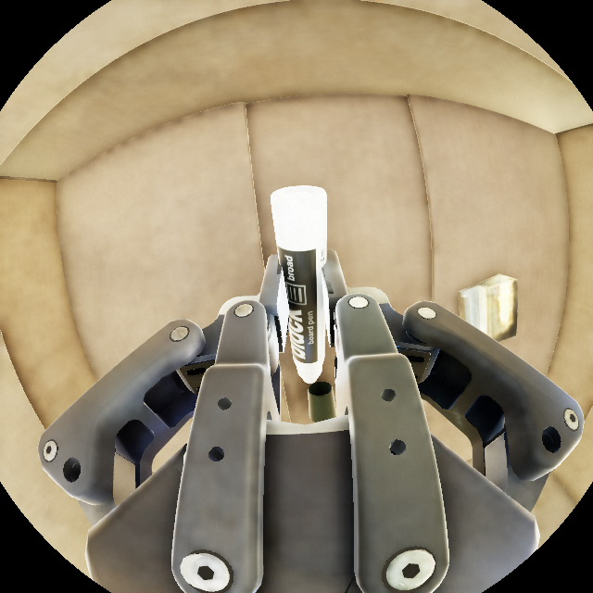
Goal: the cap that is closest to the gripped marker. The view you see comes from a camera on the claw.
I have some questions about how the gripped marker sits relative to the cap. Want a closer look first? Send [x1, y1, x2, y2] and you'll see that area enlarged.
[230, 290, 370, 430]
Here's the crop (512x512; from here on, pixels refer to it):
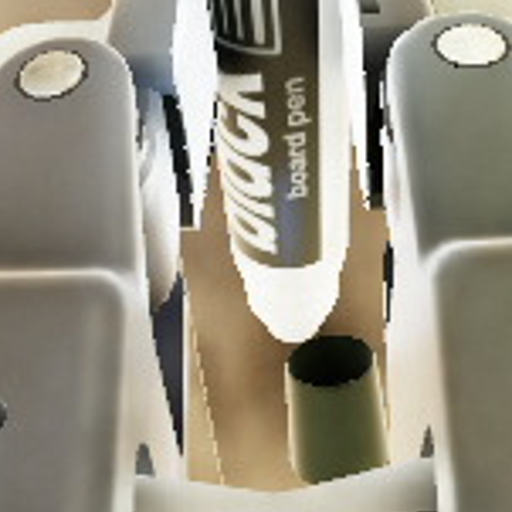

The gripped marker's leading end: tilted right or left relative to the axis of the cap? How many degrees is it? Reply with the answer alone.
2.8° left

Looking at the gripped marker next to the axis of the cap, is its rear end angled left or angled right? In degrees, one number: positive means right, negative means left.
+2.8

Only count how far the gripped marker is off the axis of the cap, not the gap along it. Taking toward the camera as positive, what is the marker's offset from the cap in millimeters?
-3.4 mm

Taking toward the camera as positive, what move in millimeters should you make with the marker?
3.4 mm

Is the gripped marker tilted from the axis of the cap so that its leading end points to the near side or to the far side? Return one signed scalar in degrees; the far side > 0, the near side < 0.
+24.9

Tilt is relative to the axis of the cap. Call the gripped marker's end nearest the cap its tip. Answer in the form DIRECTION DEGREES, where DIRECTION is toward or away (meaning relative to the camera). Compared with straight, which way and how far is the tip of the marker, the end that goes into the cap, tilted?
away 24.9
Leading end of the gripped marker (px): [293, 322]
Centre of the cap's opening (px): [330, 361]
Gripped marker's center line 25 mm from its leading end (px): [289, 235]
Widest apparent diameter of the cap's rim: 86 px
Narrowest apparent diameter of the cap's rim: 50 px
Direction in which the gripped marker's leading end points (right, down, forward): [0.07, 0.77, 0.63]
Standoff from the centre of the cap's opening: 6.7 mm
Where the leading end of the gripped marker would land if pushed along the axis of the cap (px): [298, 353]
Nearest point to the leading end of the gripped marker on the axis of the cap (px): [326, 329]
